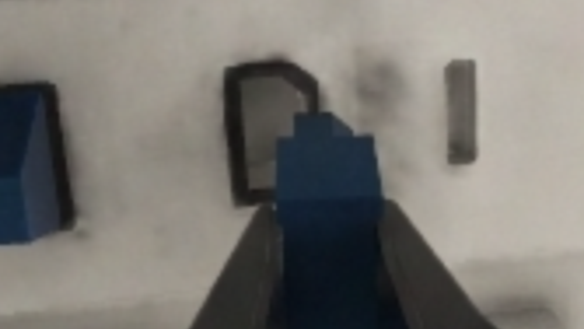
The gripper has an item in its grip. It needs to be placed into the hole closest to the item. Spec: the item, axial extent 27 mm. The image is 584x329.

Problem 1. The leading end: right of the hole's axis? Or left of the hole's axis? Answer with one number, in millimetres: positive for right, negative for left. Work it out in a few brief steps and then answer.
Leading end at (324, 166), hole at (275, 133)
Gap along the axis ≈ 14.3 mm
Pushed straight in, it lands at (310, 127)
Its miss has a component of 34.6 px right
Scale that way ≈ 6.68 px/mm
Offset = 34.6 / 6.68 = 5.2 mm
=> 5.2
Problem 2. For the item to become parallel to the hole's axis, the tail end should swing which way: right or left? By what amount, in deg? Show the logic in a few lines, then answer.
Leading end at (324, 166)
20 mm back along its center line: (329, 246)
If it were straight, that would be at (349, 236)
The difference has a component of 22.0 px left
At about 8.35 px/mm, that's 22.0 / 8.35 = 2.6 mm
Its tail end leans asin(2.6 / 20) = 7° that way, so its leading end points right
=> 7 degrees right
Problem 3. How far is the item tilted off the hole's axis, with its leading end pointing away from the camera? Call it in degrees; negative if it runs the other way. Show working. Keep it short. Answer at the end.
Leading end at (324, 166)
20 mm back along its center line: (329, 246)
If it were straight, that would be at (349, 236)
The difference has a component of 4.9 px farther from the camera
At about 7.39 px/mm, that's 4.9 / 7.39 = 0.7 mm
Its tail end leans asin(0.7 / 20) = 2° that way, so its leading end points closer to the camera
=> -2
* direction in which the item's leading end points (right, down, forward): [0.00, -0.37, 0.93]
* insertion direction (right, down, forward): [-0.12, -0.30, 0.95]
